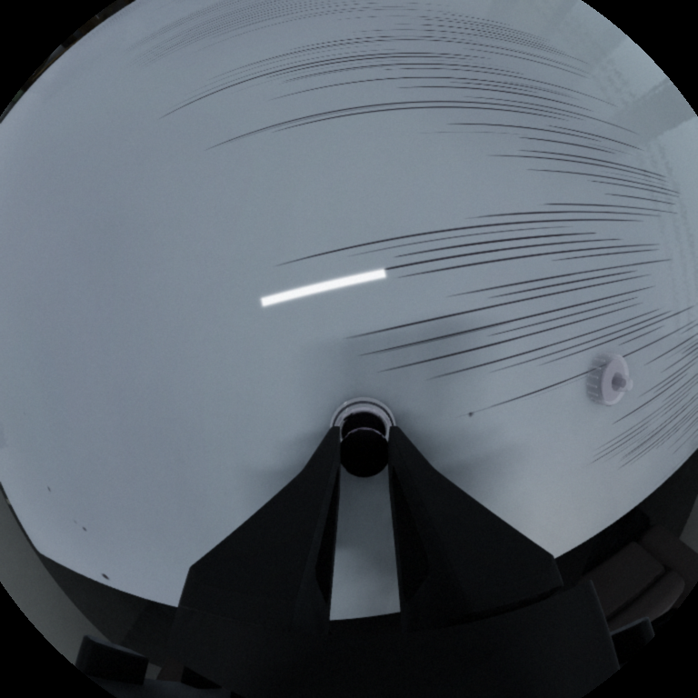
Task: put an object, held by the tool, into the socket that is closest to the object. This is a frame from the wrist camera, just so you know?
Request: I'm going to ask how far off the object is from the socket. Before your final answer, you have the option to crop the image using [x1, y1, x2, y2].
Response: [310, 390, 420, 500]
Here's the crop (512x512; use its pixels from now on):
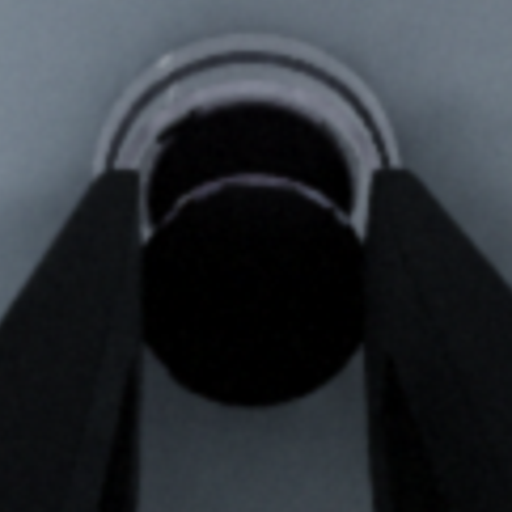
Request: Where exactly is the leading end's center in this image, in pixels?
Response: [252, 287]
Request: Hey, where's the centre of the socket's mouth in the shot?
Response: [249, 210]
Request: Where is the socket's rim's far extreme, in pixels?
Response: [258, 317]
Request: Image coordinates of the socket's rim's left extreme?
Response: [127, 220]
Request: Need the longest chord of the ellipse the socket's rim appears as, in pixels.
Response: 244 px
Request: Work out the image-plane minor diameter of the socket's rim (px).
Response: 220 px
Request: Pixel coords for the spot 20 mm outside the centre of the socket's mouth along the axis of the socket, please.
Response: [258, 309]
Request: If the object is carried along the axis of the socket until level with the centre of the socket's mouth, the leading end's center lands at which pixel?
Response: [248, 234]
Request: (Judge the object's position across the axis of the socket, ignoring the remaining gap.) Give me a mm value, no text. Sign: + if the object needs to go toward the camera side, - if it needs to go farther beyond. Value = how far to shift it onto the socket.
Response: 2.4
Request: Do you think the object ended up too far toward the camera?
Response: No
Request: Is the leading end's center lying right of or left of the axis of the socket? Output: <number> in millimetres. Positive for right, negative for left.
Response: -0.3
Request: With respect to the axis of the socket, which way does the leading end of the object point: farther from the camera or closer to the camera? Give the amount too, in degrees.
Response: farther, 12°
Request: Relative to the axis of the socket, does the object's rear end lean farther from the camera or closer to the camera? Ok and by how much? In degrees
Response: closer, 12°
